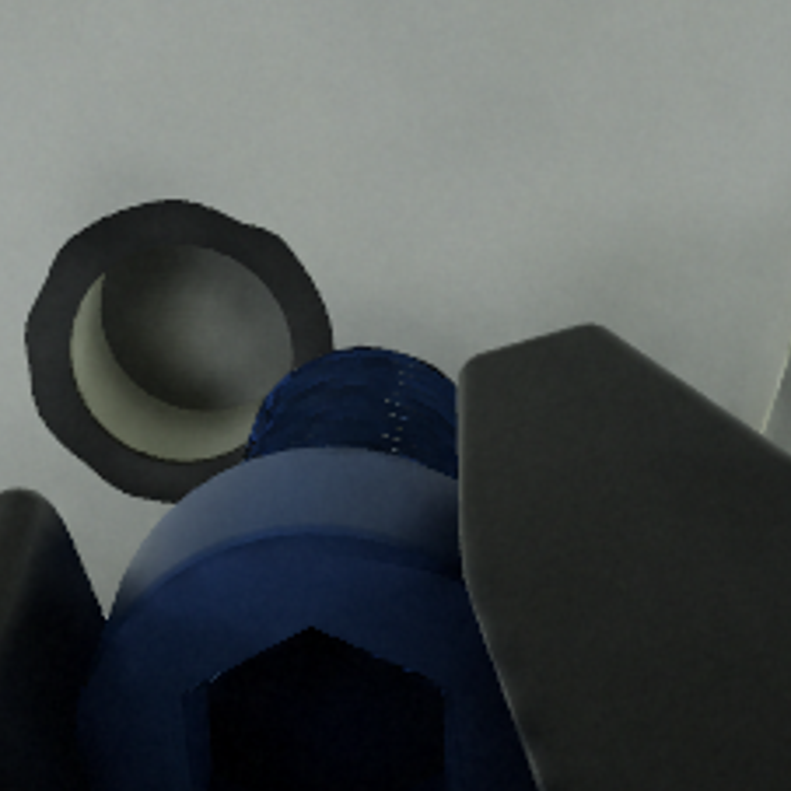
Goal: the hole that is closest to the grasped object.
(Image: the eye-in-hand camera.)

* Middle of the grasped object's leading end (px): (366, 458)
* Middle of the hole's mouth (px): (180, 355)
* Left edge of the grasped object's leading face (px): (246, 456)
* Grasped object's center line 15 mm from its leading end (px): (344, 601)
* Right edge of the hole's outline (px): (293, 357)
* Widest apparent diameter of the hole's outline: 226 px
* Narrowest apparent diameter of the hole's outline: 216 px
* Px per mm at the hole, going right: 24.5
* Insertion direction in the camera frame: [0.08, -0.20, 0.98]
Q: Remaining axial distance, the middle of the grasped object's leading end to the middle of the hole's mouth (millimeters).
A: Hard to tell when looking along the axis: roughly 10 to 24 mm. A side view would settle it.
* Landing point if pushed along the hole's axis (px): (394, 333)
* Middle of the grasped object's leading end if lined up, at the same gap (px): (113, 483)
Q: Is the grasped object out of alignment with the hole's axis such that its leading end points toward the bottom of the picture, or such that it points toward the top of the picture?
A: Up
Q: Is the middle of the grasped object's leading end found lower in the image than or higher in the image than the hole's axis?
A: Higher
